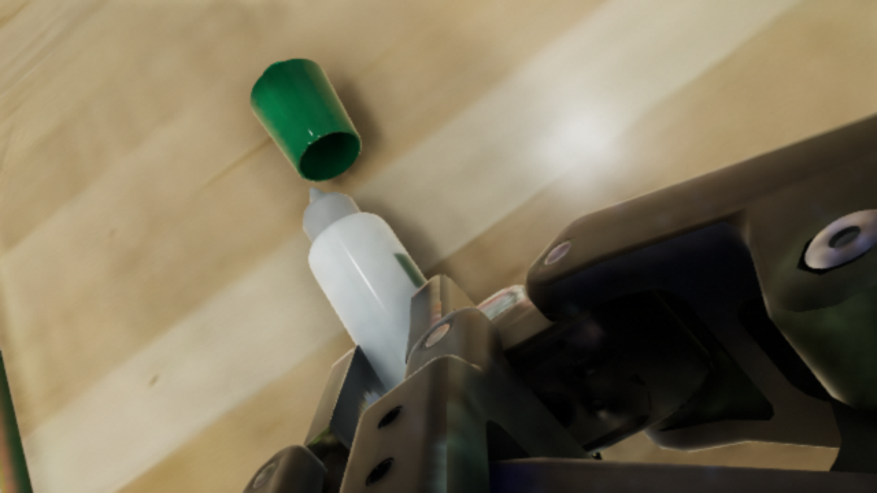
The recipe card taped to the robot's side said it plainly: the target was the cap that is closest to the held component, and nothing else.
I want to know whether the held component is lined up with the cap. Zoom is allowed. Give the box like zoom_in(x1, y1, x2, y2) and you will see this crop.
zoom_in(170, 50, 460, 340)
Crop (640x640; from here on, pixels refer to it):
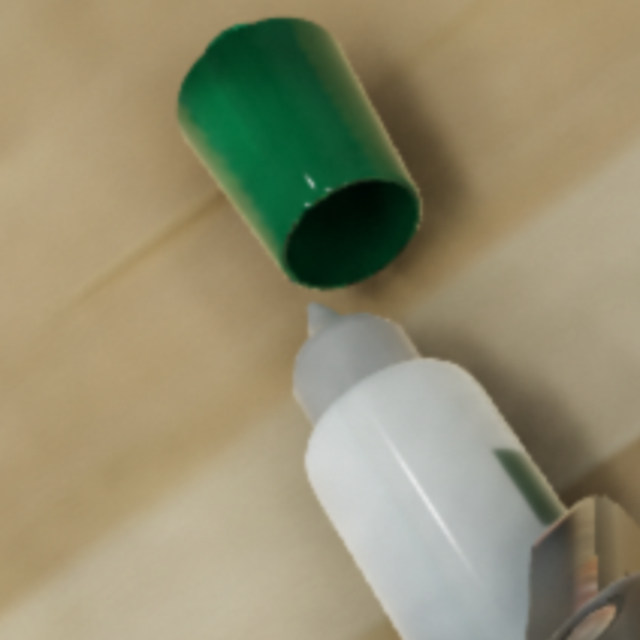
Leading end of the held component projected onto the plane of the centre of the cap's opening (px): (292, 272)
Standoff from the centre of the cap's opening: 4.6 mm
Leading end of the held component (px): (312, 305)
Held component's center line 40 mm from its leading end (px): (523, 634)
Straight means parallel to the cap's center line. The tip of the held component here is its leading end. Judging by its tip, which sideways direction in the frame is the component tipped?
Left
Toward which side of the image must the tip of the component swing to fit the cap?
Right
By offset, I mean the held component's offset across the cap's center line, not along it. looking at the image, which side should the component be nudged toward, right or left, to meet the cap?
right
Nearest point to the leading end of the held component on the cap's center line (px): (372, 267)
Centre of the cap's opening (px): (352, 234)
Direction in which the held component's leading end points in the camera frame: [-0.52, -0.72, 0.47]
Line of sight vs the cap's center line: 52 degrees
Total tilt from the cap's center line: 2 degrees
